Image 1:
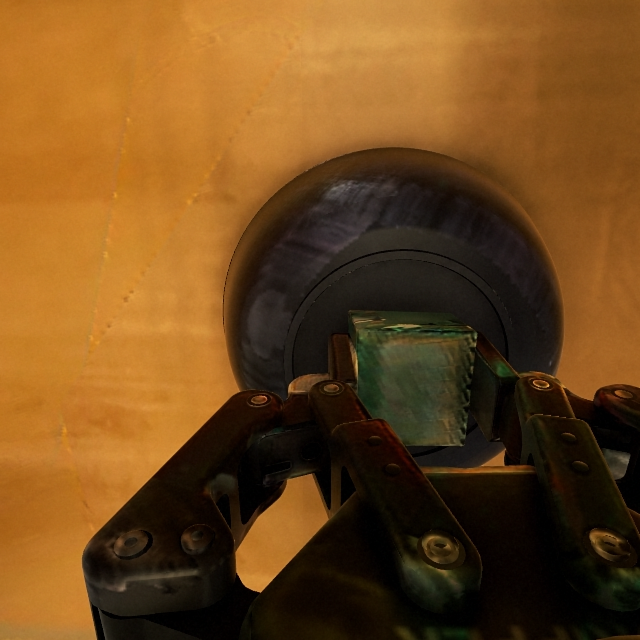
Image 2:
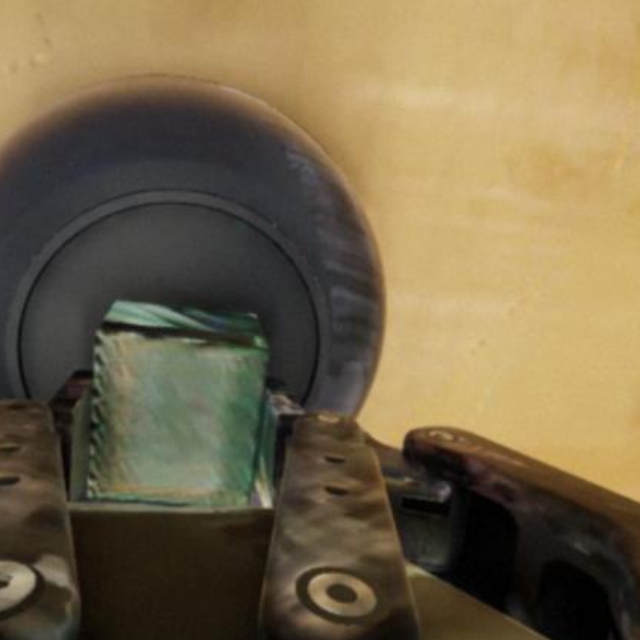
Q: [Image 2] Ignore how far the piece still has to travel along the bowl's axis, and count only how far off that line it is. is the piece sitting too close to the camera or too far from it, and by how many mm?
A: too far from the camera, 4.8 mm
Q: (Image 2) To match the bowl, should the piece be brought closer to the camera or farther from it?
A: Closer
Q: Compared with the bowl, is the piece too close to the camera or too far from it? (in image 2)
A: Too far
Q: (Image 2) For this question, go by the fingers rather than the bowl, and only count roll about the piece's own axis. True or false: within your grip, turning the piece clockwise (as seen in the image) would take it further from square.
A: True
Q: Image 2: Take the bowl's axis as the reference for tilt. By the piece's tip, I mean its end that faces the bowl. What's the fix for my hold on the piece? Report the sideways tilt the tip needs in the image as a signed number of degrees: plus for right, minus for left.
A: -5°
